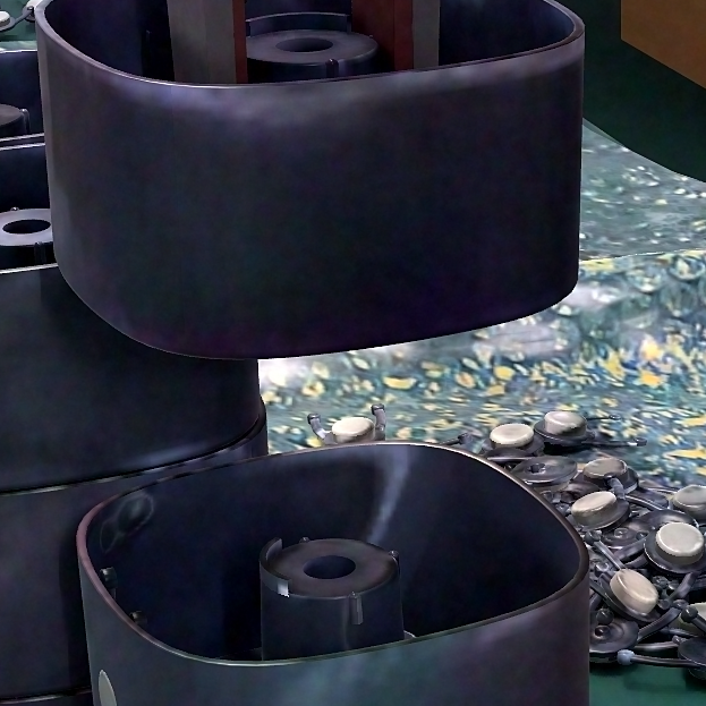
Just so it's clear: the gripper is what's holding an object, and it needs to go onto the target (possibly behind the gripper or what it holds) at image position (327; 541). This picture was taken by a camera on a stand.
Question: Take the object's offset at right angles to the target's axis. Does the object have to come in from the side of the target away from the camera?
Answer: Yes
